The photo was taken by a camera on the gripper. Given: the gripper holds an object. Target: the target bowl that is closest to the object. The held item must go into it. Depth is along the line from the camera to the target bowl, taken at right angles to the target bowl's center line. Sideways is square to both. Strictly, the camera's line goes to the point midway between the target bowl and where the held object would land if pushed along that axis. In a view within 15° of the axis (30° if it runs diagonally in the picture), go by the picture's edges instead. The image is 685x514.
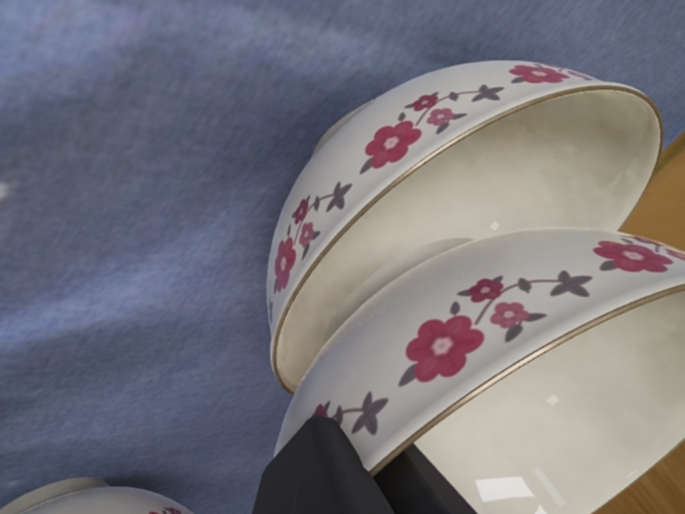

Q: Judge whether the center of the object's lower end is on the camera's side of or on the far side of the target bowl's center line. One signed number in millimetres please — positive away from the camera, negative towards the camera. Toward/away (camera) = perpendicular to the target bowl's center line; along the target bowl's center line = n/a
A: -11
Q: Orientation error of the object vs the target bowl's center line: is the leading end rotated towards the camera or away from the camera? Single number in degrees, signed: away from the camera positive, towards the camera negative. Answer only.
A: 6
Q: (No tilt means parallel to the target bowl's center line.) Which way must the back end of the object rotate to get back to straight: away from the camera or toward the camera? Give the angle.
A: Away from the camera, 6°
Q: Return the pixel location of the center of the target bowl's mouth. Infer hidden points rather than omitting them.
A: (474, 270)
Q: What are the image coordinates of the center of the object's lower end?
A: (412, 313)
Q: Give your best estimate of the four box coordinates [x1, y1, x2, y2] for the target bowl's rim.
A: [280, 94, 656, 398]
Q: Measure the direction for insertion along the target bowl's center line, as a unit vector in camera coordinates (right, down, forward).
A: [-0.47, -0.72, 0.51]
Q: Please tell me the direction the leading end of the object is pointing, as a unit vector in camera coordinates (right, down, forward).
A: [-0.44, -0.67, 0.60]
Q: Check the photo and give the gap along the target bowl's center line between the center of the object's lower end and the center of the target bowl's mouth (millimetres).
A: 5 mm
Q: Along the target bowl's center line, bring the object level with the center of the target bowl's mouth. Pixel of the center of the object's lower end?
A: (399, 295)
